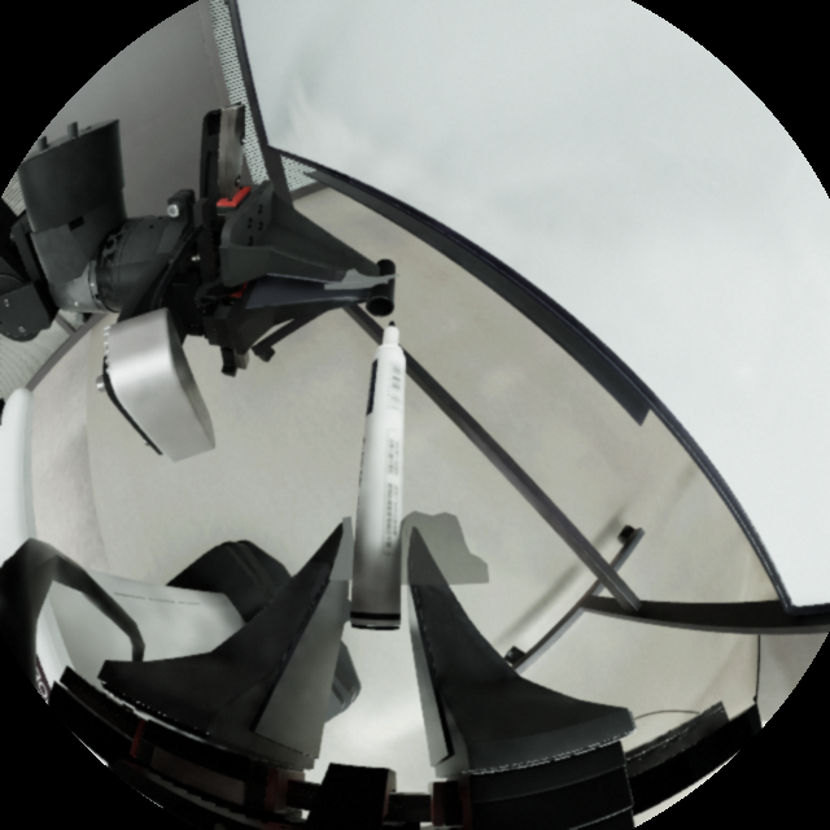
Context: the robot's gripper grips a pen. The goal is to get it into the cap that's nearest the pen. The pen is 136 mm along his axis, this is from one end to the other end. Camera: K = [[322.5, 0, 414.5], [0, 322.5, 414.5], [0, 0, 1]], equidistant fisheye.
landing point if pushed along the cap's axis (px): (392, 317)
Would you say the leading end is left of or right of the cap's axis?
right
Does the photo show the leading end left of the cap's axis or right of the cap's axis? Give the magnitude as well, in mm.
6.8 mm right
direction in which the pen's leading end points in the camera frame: [0.00, -0.83, 0.55]
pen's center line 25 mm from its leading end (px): (389, 356)
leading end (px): (392, 321)
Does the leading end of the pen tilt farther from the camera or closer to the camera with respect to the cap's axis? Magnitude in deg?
4 degrees farther
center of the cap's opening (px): (380, 307)
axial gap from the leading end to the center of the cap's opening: 2.8 mm
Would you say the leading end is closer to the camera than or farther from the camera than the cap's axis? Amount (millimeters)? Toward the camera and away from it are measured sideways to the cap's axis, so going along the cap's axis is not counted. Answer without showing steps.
6.6 mm farther
